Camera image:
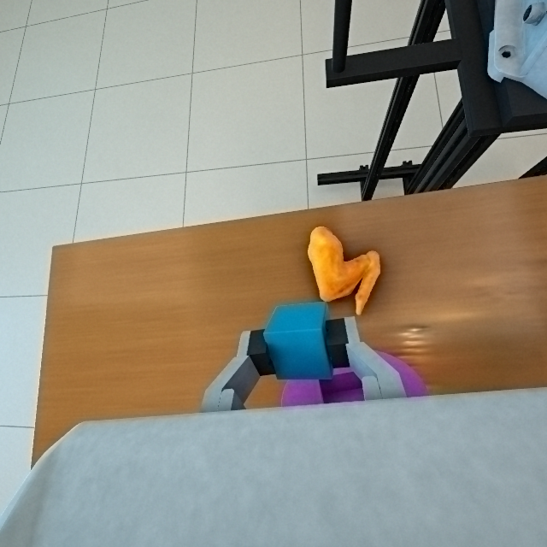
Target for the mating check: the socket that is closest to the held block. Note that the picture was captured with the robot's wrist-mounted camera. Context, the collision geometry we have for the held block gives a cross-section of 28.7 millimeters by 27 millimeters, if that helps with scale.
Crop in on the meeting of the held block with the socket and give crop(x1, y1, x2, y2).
crop(240, 270, 480, 510)
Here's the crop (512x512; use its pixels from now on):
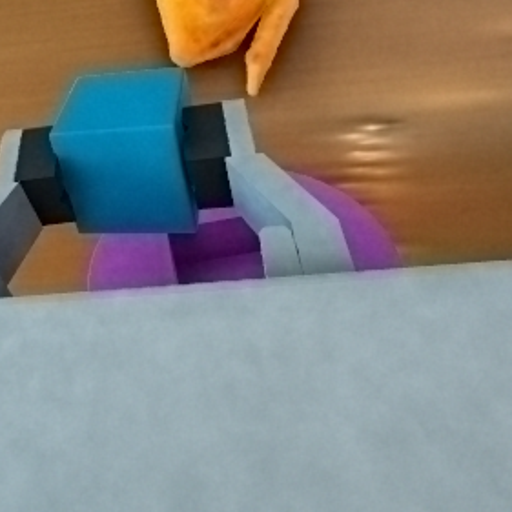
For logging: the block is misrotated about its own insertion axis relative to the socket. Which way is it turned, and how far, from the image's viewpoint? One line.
clockwise 13 degrees
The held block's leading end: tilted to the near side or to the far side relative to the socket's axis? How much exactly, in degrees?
1° to the near side
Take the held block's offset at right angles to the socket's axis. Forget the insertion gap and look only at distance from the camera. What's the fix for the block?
Move it away from the camera.
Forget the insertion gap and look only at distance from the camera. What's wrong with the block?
Too close to the camera.
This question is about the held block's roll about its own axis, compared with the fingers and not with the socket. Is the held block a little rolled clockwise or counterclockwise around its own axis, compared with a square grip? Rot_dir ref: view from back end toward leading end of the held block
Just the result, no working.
clockwise
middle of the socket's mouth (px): (233, 259)
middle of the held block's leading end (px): (144, 196)
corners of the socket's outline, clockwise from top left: (166, 229), (277, 209), (315, 296), (181, 317)
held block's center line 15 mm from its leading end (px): (131, 146)
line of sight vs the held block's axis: 52°
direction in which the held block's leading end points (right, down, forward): [0.24, 0.91, 0.32]
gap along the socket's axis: 27 mm
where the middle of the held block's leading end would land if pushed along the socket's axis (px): (164, 277)
